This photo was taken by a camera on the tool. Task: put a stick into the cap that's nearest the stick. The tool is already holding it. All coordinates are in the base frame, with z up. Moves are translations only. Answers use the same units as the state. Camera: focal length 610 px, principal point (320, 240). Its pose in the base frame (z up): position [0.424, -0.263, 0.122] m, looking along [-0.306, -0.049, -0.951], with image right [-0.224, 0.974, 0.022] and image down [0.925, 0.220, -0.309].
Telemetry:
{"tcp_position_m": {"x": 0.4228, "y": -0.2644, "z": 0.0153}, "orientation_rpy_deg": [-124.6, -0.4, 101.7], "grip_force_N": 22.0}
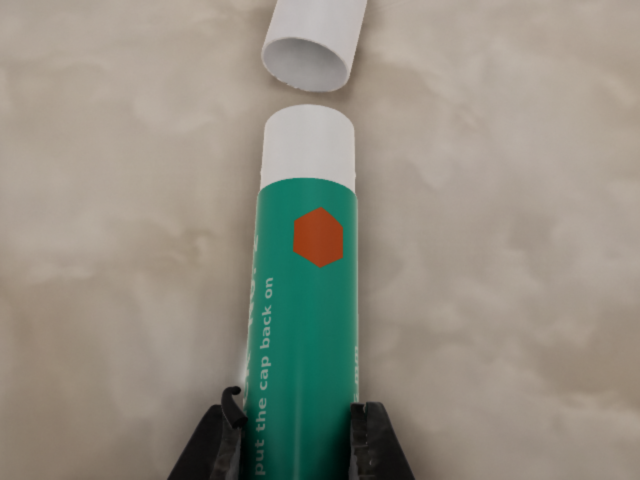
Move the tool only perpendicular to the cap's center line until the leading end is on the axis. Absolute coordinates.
{"x": 0.4228, "y": -0.2692, "z": 0.0117}
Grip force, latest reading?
22.0 N
